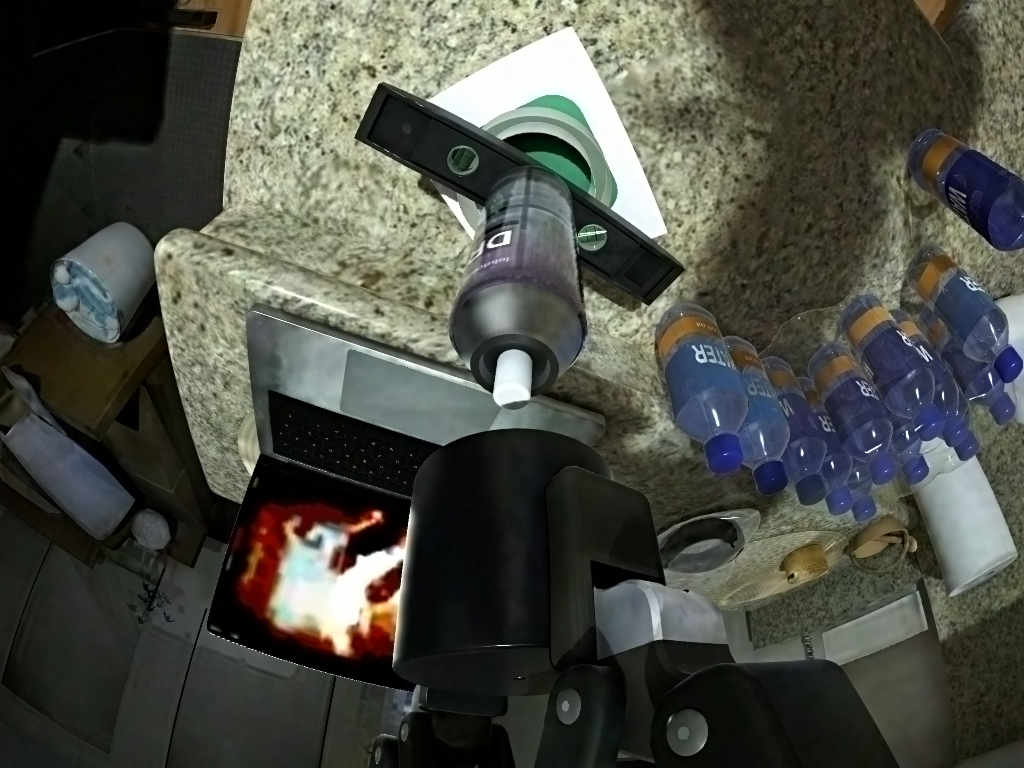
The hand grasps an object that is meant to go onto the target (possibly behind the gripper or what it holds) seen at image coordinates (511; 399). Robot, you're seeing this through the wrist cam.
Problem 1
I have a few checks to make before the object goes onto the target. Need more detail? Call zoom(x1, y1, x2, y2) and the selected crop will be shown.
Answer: zoom(250, 300, 630, 680)
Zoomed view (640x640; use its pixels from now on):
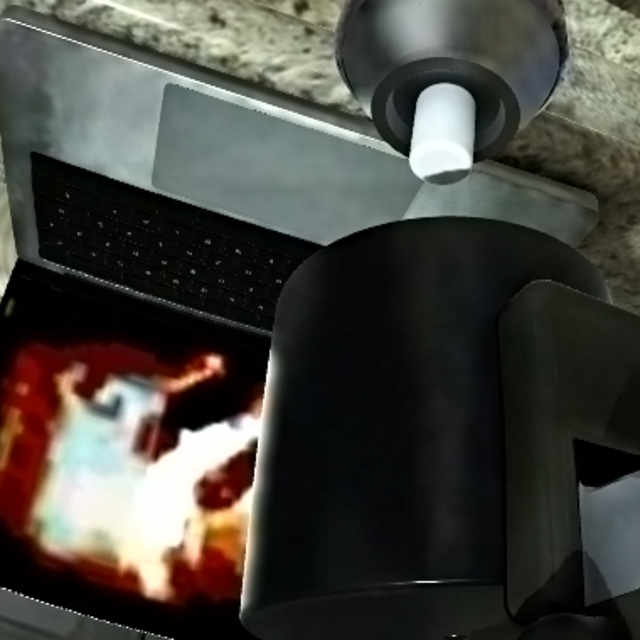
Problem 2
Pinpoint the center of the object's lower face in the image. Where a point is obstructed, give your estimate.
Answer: (444, 330)
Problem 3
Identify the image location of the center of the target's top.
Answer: (440, 167)
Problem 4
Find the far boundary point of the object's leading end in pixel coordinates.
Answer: (437, 410)
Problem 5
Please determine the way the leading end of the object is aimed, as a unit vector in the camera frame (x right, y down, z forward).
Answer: [-0.03, -0.65, 0.76]
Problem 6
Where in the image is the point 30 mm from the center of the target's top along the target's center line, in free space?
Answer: (427, 304)
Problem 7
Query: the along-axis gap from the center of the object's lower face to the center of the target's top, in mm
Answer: 36.5 mm
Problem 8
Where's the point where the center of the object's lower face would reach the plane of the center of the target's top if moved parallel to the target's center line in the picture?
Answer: (457, 156)
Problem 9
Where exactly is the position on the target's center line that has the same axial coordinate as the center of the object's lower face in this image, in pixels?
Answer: (424, 339)
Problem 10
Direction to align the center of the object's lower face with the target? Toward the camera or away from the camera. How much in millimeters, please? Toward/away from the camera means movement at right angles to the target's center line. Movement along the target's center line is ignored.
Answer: Away, 3.4 mm
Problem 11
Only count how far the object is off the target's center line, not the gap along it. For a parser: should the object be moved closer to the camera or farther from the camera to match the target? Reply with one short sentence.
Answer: It should be moved farther from the camera.
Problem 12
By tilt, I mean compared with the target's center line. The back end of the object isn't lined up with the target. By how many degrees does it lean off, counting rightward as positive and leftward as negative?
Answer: +5°
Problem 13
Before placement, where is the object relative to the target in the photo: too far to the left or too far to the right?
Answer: It's too far to the right.
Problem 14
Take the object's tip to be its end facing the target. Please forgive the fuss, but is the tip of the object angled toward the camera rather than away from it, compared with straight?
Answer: No
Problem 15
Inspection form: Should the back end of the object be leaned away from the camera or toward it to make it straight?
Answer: The back end should be leaned 5° away from the camera.
